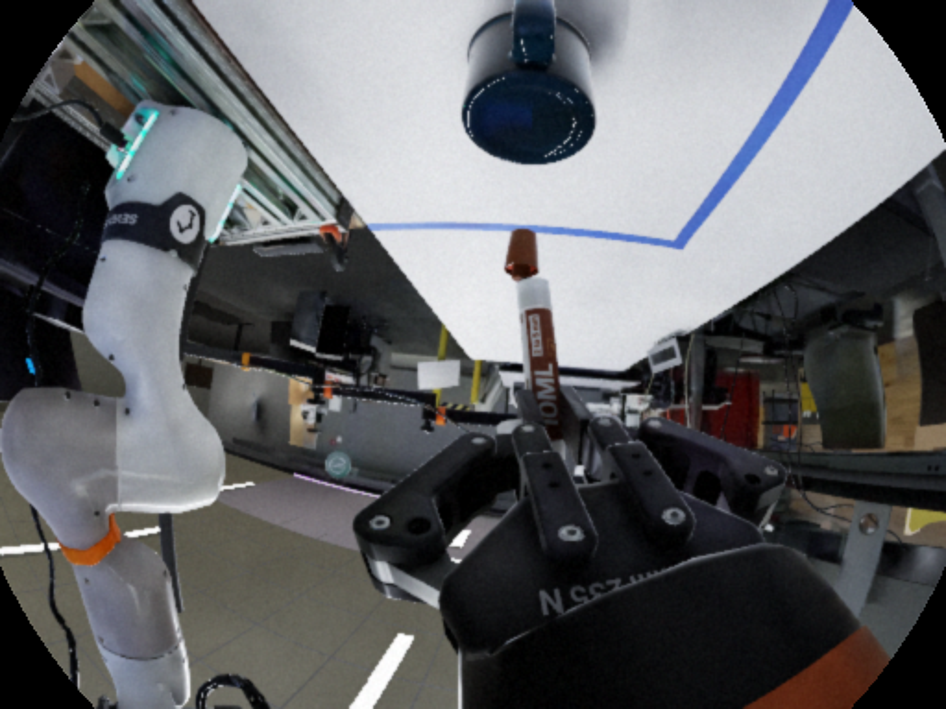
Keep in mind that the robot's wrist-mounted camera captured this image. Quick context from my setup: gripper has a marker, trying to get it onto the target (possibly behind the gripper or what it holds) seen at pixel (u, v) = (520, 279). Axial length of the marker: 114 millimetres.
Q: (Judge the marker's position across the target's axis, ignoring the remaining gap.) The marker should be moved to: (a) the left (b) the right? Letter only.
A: a
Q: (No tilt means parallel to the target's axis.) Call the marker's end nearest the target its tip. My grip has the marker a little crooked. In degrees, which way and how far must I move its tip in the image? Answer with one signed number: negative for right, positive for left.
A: -9°
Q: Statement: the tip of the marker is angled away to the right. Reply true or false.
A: false
